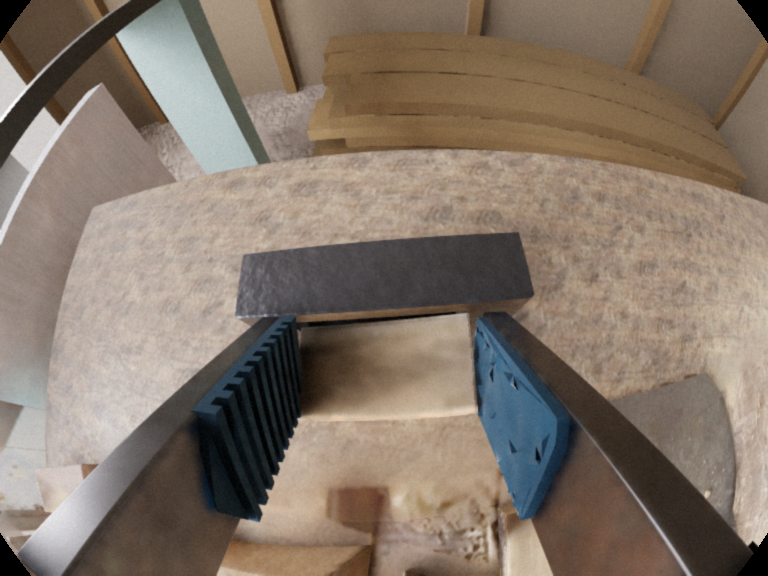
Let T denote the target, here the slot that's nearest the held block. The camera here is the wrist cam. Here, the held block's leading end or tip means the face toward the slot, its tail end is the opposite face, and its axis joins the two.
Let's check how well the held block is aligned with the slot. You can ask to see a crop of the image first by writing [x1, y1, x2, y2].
[190, 180, 540, 530]
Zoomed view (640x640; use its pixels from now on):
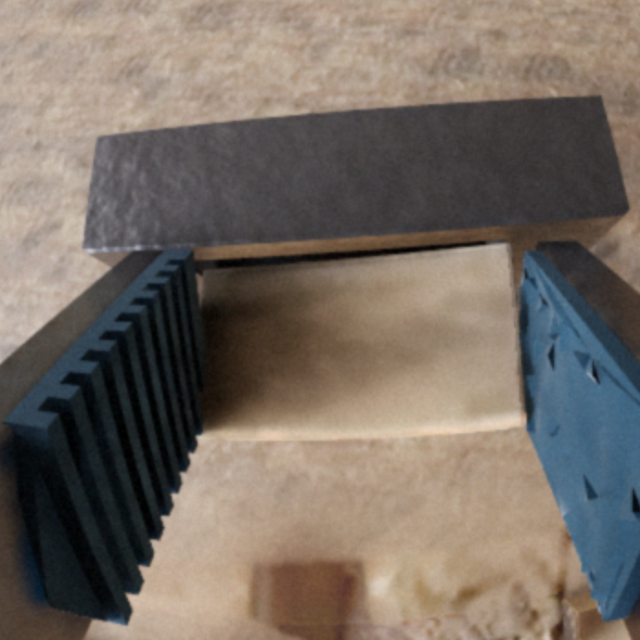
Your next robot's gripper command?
Roll the held block 7.2 deg clockwise, as seen from its tail end. Move the held block 2 mm left and 3 mm to the far side. Then guide it straight in.
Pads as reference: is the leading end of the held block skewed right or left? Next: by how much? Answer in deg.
1.2 deg left
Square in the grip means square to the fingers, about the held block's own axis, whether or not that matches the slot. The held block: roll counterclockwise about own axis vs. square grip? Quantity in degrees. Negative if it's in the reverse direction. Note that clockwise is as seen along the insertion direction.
9.8
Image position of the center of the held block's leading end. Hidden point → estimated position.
[358, 270]
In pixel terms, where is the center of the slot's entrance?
[347, 267]
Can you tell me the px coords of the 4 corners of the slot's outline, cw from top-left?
[181, 261], [509, 238], [490, 270], [217, 288]
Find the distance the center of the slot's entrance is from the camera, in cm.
8.7 cm
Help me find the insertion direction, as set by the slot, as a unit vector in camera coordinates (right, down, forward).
[-0.05, -0.93, 0.38]
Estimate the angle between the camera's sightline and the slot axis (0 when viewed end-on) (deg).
74.9
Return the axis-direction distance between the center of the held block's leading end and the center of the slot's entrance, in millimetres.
1
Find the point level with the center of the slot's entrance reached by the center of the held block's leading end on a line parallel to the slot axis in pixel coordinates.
[358, 262]
